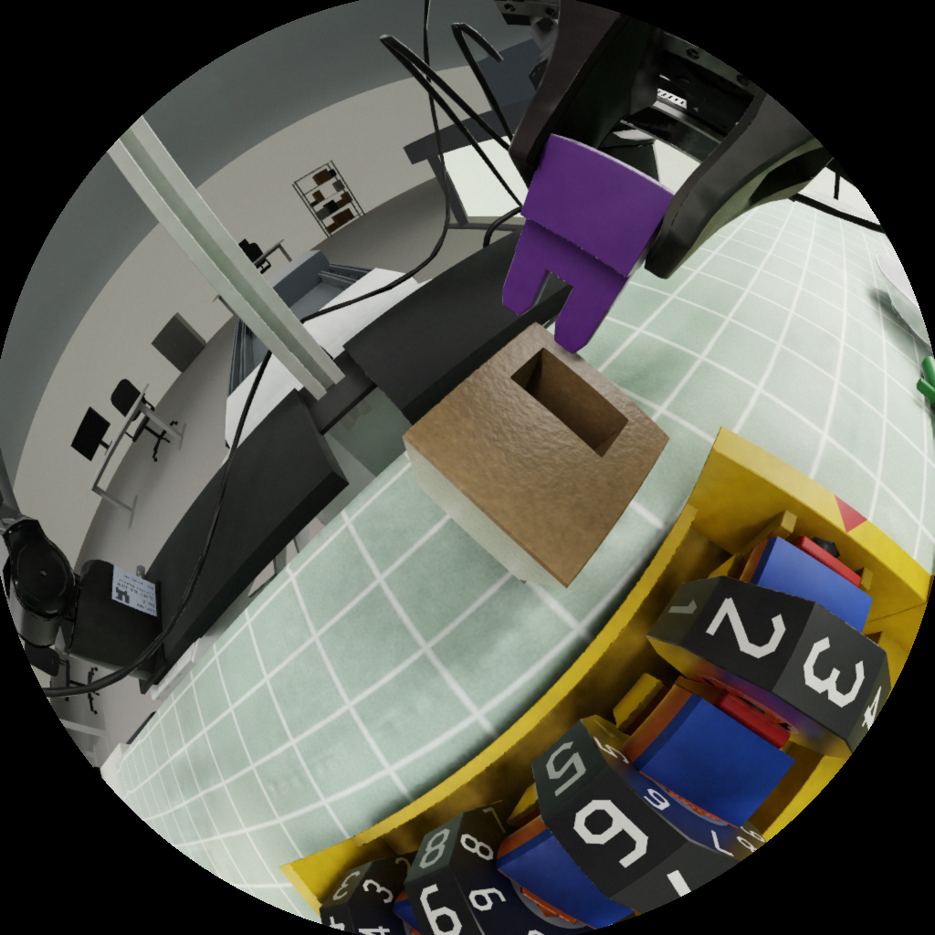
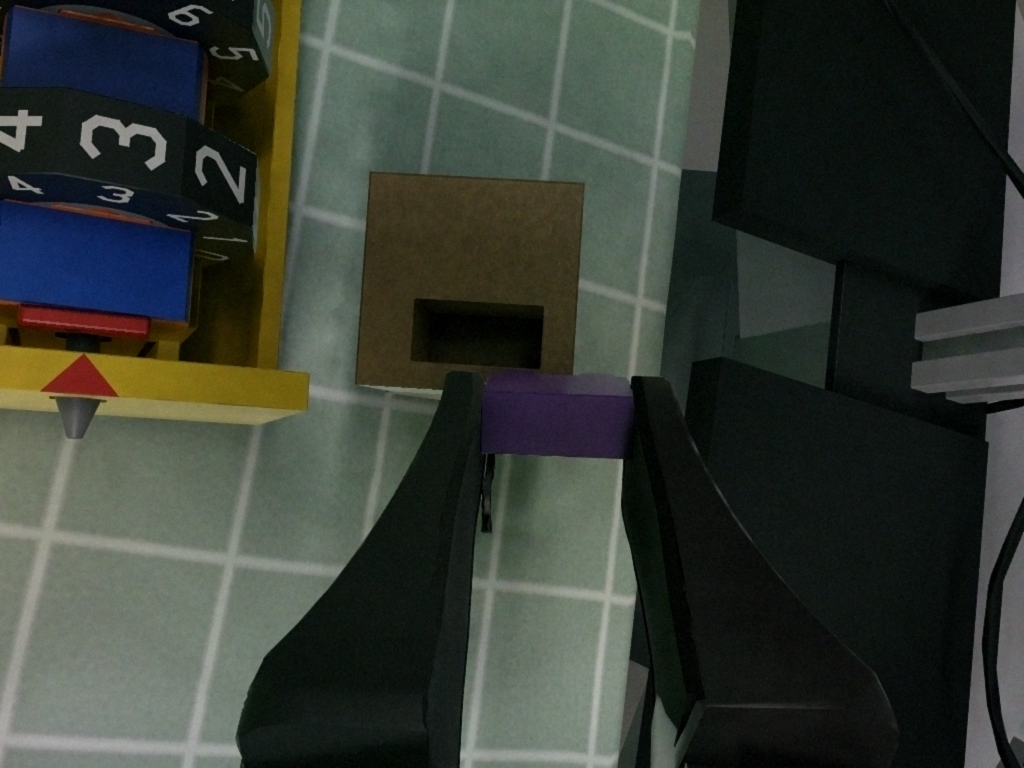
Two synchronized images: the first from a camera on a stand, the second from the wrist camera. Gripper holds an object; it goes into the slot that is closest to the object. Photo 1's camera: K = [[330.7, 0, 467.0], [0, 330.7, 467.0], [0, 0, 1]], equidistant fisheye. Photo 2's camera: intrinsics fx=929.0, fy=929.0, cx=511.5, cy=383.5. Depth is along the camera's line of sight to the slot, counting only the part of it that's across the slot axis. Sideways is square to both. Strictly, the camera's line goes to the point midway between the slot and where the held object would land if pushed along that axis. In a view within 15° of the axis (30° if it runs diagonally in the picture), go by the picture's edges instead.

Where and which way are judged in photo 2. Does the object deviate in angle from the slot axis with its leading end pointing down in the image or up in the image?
up

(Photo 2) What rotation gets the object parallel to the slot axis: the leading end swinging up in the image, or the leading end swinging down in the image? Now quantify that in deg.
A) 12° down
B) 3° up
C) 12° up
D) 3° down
A

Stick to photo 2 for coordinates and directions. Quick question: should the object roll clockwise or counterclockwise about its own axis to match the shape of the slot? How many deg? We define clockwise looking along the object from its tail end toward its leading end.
1° clockwise

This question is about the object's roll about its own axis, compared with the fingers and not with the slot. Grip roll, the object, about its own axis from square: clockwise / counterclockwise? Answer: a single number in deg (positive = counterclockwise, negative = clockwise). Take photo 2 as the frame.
-1

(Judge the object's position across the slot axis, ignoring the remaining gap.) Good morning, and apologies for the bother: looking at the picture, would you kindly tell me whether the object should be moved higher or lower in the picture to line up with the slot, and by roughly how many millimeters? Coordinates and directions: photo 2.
Higher, by 10.5 mm

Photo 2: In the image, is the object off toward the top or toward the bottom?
Bottom
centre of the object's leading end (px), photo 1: (539, 326)
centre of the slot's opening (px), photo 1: (572, 398)
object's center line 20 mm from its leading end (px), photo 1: (569, 264)
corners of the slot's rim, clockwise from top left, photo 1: (509, 377), (543, 346), (629, 420), (601, 458)
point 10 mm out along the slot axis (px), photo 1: (587, 377)
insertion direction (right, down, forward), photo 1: [-0.06, 0.28, 0.96]
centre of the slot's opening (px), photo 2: (477, 333)
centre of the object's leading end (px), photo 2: (557, 379)
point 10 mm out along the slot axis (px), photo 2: (473, 329)
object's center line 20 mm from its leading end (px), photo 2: (557, 396)
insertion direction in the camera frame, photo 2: [0.04, 0.04, 1.00]
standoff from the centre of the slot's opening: 3.1 mm
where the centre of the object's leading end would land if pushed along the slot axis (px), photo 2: (557, 380)
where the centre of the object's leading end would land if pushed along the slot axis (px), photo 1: (536, 333)
